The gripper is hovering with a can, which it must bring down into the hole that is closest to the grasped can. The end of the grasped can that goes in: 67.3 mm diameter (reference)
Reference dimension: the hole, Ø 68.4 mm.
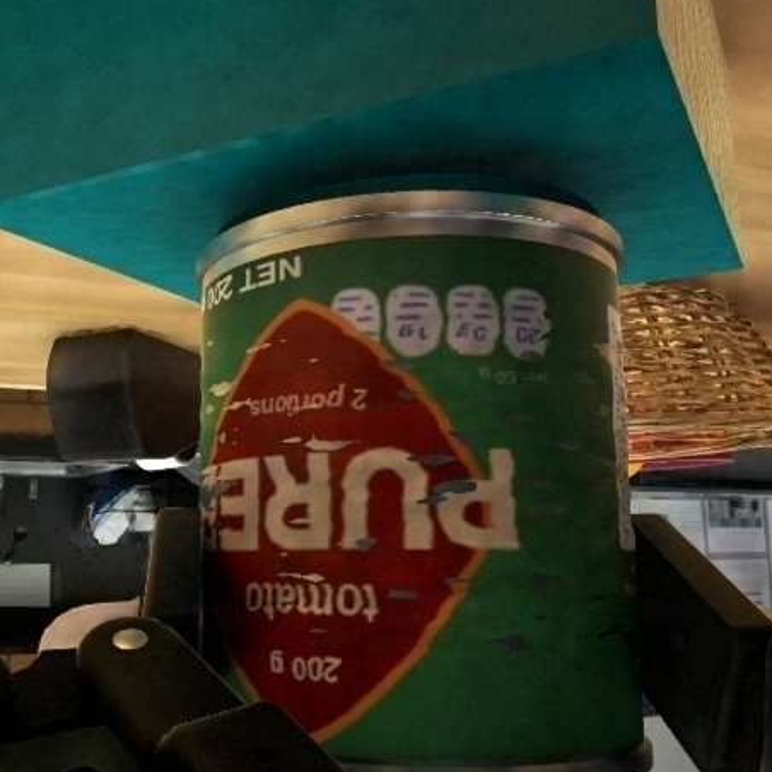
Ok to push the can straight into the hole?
No. Move the can 18.6 mm farther from the camera. Then push it straight in.
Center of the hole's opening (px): (401, 243)
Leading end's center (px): (402, 266)
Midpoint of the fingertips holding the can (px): (399, 546)
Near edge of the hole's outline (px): (398, 175)
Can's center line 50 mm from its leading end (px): (409, 577)
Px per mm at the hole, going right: 5.6
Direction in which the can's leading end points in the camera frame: [0.01, -0.99, 0.16]
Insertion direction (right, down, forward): [-0.02, -0.99, 0.14]
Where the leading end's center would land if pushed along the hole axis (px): (400, 209)
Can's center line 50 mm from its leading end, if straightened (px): (414, 577)
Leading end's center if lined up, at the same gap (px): (403, 294)
